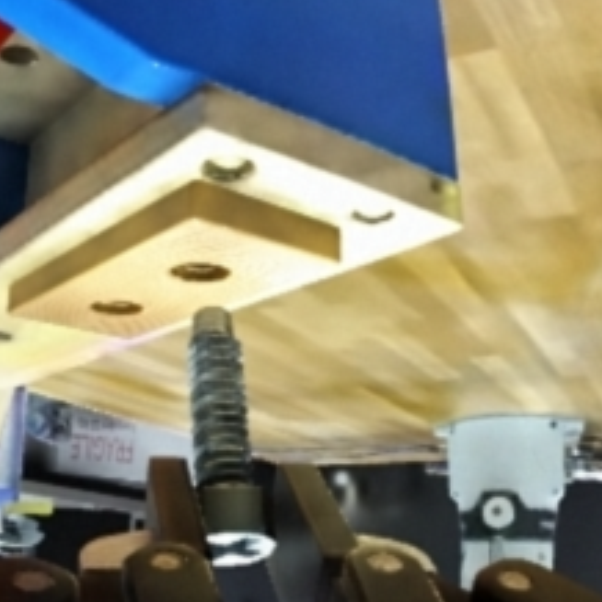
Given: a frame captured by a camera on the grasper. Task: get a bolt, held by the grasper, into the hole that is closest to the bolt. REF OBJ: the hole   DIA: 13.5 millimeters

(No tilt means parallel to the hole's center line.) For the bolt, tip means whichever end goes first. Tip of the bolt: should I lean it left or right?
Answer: Right.
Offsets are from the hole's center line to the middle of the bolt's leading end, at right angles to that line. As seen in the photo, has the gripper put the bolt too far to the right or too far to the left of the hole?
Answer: It has put it too far to the right.
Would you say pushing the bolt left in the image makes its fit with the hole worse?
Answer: No
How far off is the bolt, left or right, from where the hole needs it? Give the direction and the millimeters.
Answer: 2.5 mm right
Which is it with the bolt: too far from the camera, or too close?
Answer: Too close to the camera, 10.0 mm.
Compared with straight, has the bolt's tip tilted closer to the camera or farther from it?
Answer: Farther from the camera.
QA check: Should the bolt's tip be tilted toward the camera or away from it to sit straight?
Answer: The tip should be tilted 16° toward the camera.
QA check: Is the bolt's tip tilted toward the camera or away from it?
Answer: The tip is tilted 16° away from the camera.
